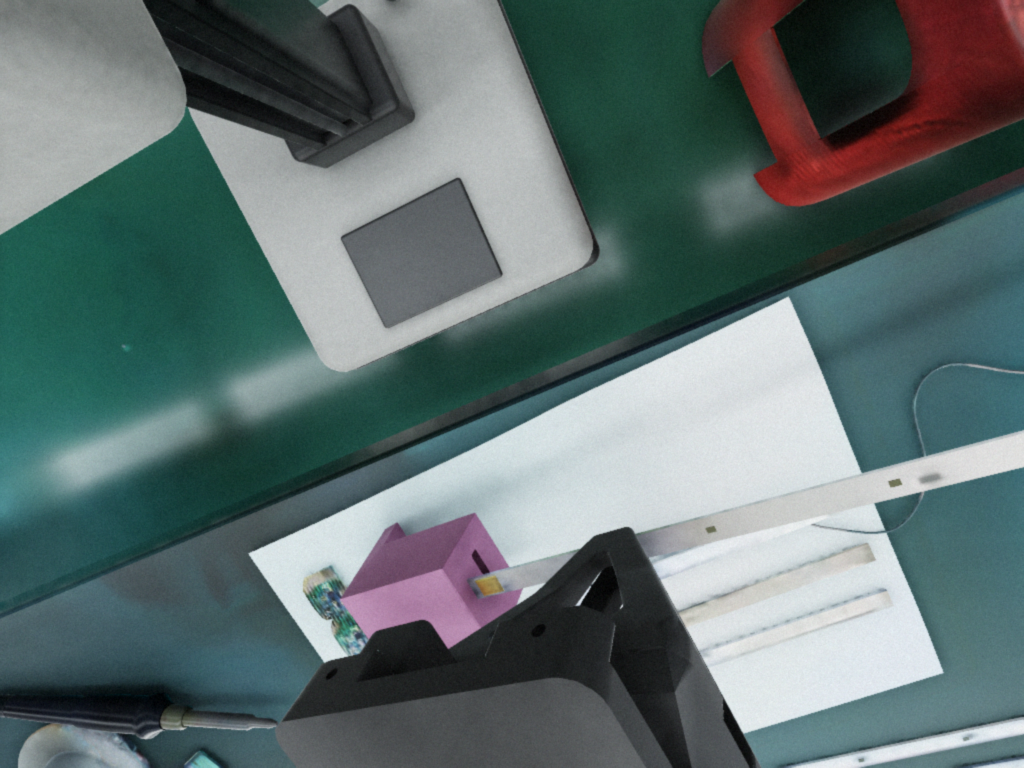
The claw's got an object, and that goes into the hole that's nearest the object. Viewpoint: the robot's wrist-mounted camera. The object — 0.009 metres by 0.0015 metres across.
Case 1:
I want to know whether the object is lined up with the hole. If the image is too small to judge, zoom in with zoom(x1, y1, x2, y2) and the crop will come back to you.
zoom(390, 530, 550, 690)
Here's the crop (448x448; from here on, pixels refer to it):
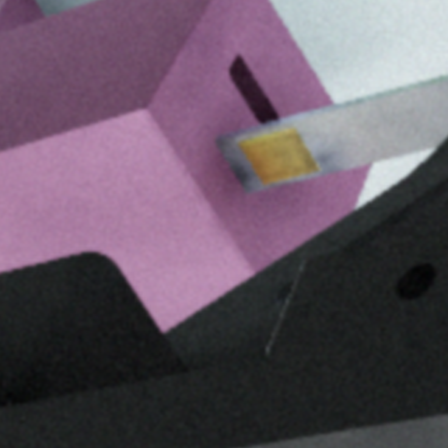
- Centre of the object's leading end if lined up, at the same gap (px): [256, 94]
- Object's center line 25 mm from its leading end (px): [384, 125]
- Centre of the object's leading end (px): [232, 164]
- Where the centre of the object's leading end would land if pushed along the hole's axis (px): [229, 165]
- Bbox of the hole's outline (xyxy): [226, 52, 280, 139]

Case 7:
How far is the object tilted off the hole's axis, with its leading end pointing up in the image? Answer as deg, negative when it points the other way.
+0.7

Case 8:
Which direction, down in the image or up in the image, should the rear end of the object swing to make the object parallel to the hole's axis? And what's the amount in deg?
Up, 0.7°
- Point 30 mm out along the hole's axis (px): [429, 43]
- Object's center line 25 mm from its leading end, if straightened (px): [384, 123]

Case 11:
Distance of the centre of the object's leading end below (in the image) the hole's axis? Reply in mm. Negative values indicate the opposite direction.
+8.1

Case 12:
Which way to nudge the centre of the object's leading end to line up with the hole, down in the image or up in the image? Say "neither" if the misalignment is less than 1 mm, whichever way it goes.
Up

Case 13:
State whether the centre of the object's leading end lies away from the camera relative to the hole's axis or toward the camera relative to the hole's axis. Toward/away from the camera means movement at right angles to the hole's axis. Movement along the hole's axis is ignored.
Toward

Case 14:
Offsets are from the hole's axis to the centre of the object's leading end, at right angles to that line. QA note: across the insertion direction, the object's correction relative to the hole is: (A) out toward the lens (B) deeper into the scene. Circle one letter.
B
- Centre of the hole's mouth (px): [253, 95]
